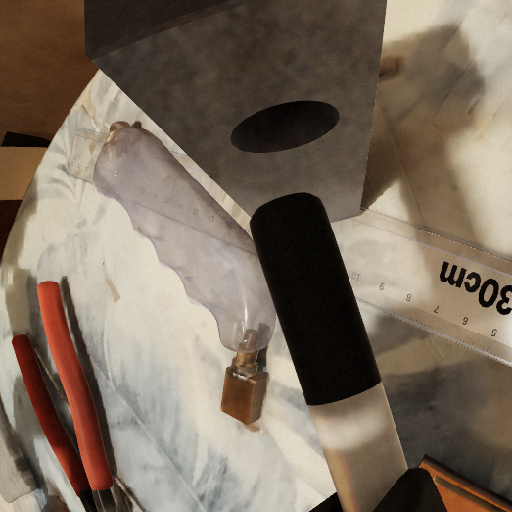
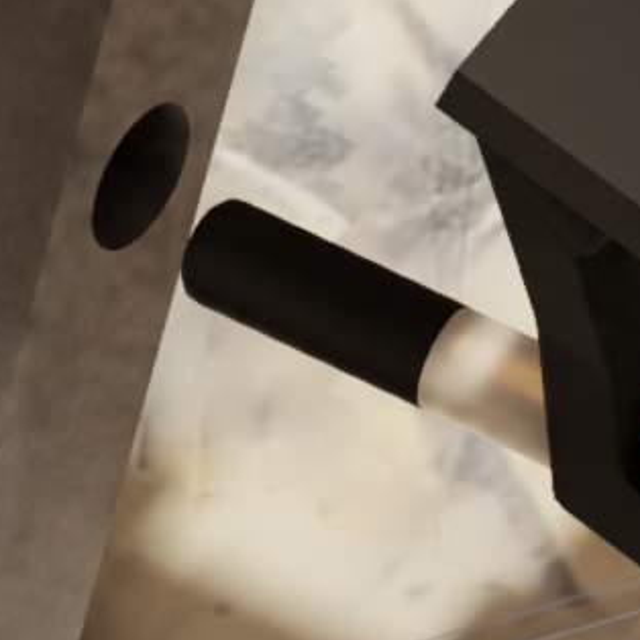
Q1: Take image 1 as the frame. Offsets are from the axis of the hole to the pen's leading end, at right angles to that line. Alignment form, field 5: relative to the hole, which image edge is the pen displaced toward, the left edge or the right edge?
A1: Left edge

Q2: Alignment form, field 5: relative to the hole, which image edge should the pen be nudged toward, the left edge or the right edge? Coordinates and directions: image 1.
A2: Right edge

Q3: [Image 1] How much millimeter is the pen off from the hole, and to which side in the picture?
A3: 3 mm to the left

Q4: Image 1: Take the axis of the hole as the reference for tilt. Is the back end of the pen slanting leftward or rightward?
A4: It slants rightward.

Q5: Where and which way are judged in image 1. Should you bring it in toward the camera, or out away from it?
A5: In toward the camera
